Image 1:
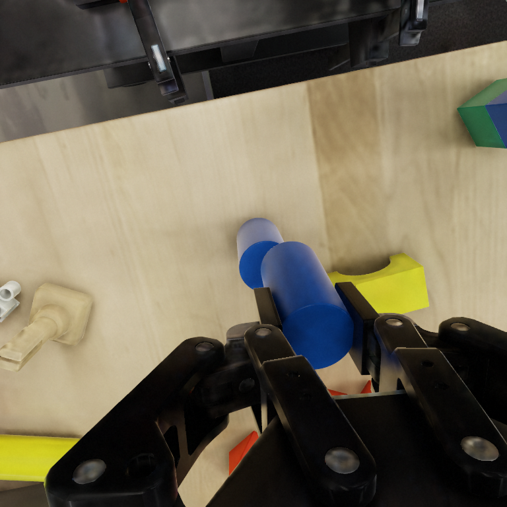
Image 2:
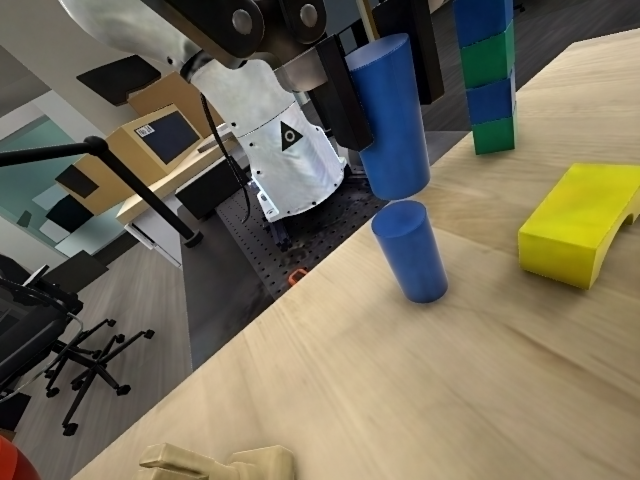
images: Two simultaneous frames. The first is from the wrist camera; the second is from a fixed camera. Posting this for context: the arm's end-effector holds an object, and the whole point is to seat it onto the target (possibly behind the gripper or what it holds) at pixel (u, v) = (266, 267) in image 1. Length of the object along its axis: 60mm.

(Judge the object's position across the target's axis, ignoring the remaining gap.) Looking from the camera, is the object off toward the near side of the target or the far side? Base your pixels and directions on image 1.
Near side
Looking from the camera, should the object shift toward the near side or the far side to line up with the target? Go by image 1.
Far side
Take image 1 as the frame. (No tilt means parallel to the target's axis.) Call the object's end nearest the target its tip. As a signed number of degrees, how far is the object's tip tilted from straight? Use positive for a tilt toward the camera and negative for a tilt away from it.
+7°
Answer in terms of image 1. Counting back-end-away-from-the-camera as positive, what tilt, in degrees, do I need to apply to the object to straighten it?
-7 degrees
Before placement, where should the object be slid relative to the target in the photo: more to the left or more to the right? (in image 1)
It should be slid more to the left.
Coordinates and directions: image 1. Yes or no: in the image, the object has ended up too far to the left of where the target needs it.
No
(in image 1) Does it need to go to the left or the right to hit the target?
left
